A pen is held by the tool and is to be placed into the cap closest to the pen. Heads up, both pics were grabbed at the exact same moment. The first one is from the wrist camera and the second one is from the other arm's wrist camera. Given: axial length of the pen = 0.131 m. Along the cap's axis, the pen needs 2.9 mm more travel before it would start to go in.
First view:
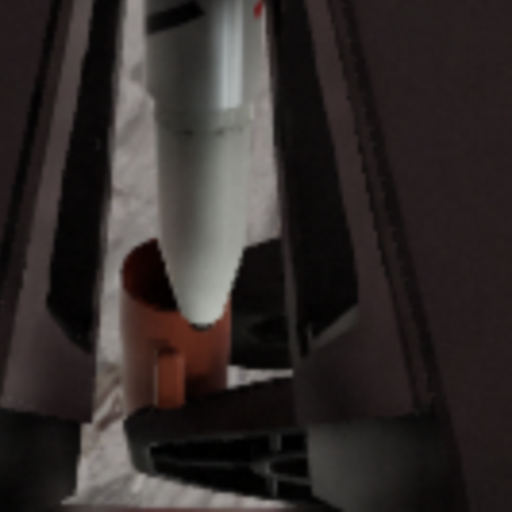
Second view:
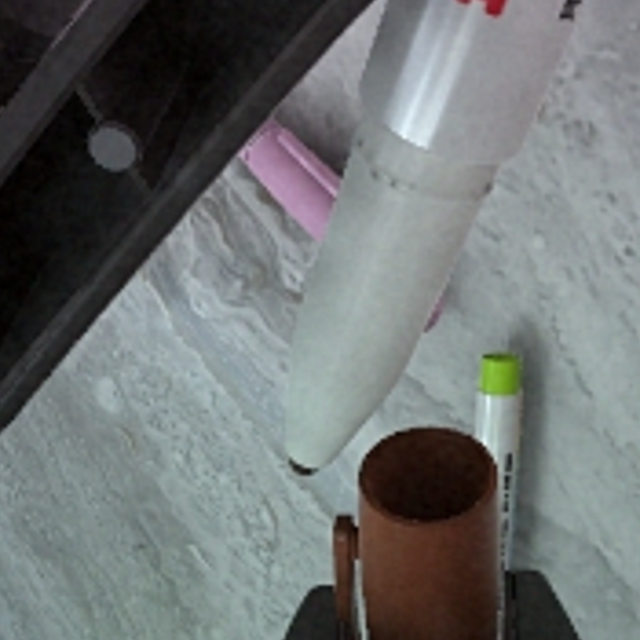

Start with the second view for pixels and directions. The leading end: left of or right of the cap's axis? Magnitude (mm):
left, 9 mm
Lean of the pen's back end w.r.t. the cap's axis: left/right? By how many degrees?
right, 19.5 degrees
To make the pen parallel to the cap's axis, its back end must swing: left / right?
left
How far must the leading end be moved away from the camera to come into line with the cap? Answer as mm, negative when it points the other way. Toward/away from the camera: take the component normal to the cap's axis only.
1
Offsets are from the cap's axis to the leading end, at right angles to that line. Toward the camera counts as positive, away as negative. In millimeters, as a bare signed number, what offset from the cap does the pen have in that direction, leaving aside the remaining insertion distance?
1
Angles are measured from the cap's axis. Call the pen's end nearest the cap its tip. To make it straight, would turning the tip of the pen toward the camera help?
Yes
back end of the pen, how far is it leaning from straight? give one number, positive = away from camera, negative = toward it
-2.4°
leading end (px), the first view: [201, 330]
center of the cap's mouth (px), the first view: [174, 273]
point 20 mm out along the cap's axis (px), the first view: [173, 174]
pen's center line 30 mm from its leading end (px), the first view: [202, 100]
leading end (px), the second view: [300, 471]
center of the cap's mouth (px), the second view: [428, 473]
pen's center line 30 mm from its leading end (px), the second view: [432, 135]
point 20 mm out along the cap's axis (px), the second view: [422, 266]
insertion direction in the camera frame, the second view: [0.03, 0.88, 0.47]
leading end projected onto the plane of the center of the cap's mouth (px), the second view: [304, 497]
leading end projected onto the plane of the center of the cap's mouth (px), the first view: [201, 342]
